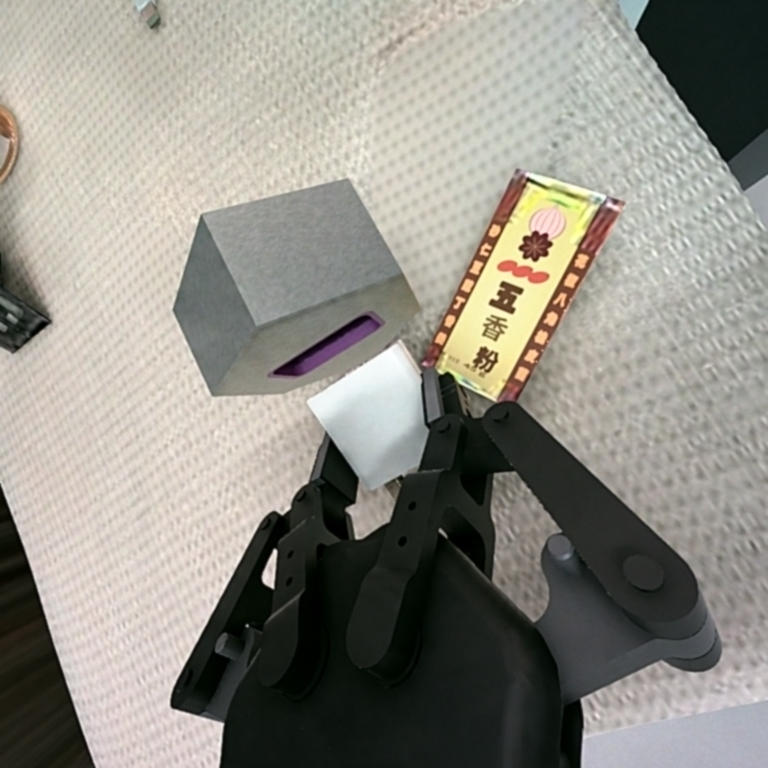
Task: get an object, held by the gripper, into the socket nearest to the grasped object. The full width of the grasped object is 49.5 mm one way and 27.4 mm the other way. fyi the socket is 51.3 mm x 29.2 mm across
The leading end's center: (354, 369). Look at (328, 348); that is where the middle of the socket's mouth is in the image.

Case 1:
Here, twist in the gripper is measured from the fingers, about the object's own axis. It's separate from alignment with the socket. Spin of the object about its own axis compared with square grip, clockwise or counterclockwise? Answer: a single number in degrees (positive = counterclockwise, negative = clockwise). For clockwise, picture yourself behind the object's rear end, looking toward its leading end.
-10

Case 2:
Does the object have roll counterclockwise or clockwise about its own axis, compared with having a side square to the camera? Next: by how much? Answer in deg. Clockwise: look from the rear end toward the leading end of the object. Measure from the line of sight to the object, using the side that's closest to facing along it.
14 degrees counterclockwise

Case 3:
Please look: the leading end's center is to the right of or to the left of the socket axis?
Right

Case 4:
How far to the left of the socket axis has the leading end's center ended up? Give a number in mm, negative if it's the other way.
-6.3

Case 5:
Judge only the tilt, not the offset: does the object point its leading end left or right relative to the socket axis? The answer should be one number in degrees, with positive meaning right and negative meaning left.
-6

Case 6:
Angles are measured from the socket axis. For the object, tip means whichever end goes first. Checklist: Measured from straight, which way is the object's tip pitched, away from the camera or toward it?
The tip is pitched 14° toward the camera.

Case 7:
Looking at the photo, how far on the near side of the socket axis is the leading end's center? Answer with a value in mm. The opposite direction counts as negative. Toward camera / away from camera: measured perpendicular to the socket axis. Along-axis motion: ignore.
-0.1

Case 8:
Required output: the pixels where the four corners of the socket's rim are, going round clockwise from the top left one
(268, 374), (365, 312), (382, 326), (300, 376)

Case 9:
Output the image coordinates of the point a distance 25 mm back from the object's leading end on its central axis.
(383, 413)

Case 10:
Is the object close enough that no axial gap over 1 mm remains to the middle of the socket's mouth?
No

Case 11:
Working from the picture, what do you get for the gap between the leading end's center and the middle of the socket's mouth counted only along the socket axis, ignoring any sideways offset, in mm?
14.3

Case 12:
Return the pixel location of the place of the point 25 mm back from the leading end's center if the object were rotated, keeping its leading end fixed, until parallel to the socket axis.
(379, 416)

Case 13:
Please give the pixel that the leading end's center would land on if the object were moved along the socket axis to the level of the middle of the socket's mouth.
(340, 342)
